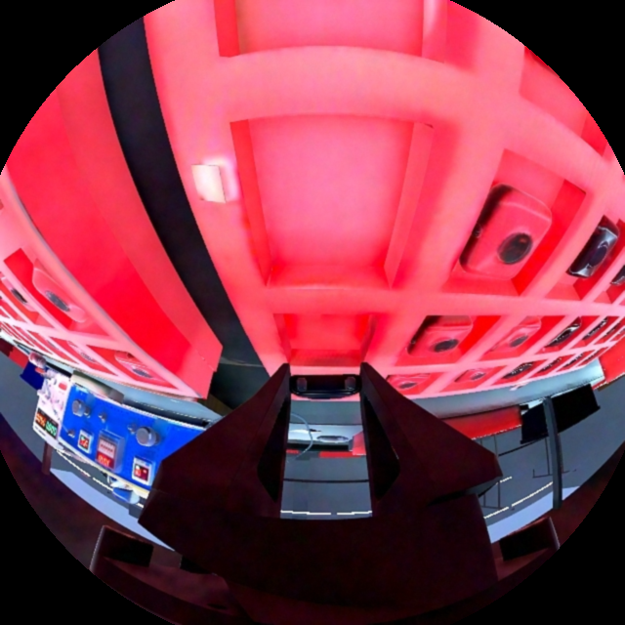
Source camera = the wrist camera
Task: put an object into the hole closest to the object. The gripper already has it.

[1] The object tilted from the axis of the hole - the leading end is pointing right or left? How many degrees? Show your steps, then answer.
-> Leading end at (324,379)
10 mm back along its center line: (325,398)
If it were straight, that would be at (324,397)
The difference has a component of 0.7 px right
At about 1.95 px/mm, that's 0.7 / 1.95 = 0.4 mm
Its tail end leans asin(0.4 / 10) = 2° that way, so its leading end points left
=> left, 2°
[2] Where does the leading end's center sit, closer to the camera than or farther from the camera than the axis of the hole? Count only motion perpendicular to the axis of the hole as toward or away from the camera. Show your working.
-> Leading end at (324,379), hole at (325,345)
Gap along the axis ≈ 17.7 mm
Pushed straight in, it lands at (325,349)
Its miss has a component of 3.8 px farther from the camera
Scale that way ≈ 0.82 px/mm
Offset = 3.8 / 0.82 = 4.6 mm
=> farther
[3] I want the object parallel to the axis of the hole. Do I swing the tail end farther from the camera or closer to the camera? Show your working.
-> Leading end at (324,379)
10 mm back along its center line: (325,398)
If it were straight, that would be at (324,397)
The difference has a component of 1.1 px farther from the camera
At about 0.48 px/mm, that's 1.1 / 0.48 = 2.3 mm
Its tail end leans asin(2.3 / 10) = 13° that way, so its leading end points closer to the camera
=> closer
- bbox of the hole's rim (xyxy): [271, 312, 381, 366]
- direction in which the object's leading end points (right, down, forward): [0.00, -0.92, 0.38]
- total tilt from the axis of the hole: 13°
